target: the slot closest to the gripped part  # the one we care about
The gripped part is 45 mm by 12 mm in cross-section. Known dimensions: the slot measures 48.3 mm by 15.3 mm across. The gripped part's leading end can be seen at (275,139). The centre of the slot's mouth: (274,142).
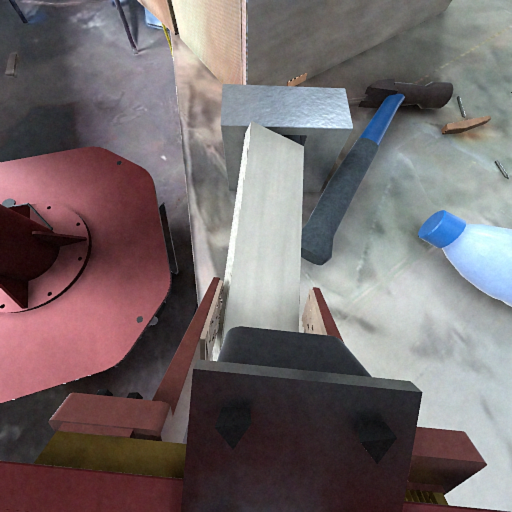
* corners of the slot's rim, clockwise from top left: (243,133), (307,135), (302,151), (243,149)
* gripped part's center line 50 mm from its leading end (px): (270,195)
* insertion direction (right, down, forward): [-0.01, -0.95, 0.32]
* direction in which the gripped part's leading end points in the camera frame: [0.09, -0.94, 0.32]
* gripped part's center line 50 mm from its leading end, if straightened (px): (278,196)
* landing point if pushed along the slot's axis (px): (275,137)
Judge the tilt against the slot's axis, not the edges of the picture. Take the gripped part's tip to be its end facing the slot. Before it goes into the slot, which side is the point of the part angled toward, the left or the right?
It's angled toward the right.
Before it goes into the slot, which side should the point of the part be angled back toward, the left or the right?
It should be angled back toward the left.
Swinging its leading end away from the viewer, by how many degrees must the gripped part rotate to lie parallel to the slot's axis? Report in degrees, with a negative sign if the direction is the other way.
-1
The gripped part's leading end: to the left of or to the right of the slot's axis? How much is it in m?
right, 0.0010 m
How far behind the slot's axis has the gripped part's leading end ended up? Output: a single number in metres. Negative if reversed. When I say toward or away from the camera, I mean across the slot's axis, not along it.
-0.0052
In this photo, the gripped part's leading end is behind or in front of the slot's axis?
in front
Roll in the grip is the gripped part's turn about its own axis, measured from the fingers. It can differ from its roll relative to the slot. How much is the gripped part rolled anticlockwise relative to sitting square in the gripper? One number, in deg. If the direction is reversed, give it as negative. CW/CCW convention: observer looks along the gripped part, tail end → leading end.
-23
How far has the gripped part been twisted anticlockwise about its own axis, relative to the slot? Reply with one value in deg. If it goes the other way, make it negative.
-22
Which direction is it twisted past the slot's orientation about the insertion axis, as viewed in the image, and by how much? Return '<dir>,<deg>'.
clockwise,22
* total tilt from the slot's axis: 6 degrees
